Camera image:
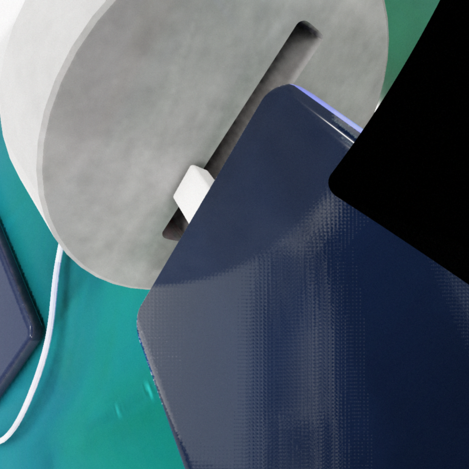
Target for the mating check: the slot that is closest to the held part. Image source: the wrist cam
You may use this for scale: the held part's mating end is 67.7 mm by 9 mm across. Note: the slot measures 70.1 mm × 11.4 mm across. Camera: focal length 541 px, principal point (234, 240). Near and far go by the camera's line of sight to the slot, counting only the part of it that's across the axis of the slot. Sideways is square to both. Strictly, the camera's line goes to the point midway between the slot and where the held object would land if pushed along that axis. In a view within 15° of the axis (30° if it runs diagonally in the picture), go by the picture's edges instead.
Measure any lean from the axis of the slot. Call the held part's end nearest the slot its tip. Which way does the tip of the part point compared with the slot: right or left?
Right
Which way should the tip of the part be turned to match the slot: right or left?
Left
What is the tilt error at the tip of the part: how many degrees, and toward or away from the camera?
15° away from the camera
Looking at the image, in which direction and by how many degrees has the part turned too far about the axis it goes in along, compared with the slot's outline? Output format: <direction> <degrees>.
counterclockwise 2
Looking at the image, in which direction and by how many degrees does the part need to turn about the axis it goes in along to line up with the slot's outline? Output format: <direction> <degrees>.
clockwise 2
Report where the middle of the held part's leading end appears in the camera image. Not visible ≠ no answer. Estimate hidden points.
(189, 183)
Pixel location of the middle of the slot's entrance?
(238, 141)
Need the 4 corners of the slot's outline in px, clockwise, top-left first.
(301, 16), (325, 36), (186, 242), (159, 237)
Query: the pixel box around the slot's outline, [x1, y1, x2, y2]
[159, 16, 325, 242]
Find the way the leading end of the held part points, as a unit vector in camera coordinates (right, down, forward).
[-0.37, -0.54, 0.75]
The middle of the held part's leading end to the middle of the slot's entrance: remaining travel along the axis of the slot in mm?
1.5 mm
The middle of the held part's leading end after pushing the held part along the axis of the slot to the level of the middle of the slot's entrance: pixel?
(187, 180)
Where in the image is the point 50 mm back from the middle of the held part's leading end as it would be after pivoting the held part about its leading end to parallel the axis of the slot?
(304, 310)
